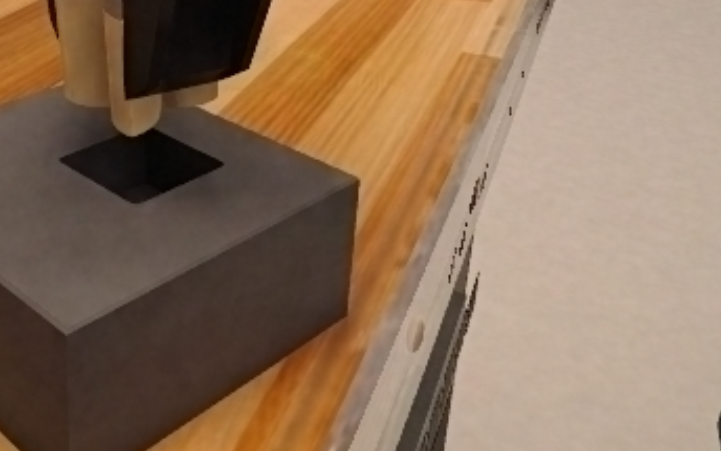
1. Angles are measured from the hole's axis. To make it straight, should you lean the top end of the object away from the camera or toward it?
away
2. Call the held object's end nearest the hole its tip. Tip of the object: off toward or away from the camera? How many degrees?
Away, 5°
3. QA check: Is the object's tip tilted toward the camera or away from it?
The tip is tilted 5° away from the camera.
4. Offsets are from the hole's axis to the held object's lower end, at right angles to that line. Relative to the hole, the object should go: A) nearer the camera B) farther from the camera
A
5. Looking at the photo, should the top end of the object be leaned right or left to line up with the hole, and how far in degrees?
Right, 4°
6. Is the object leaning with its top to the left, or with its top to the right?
Top to the left
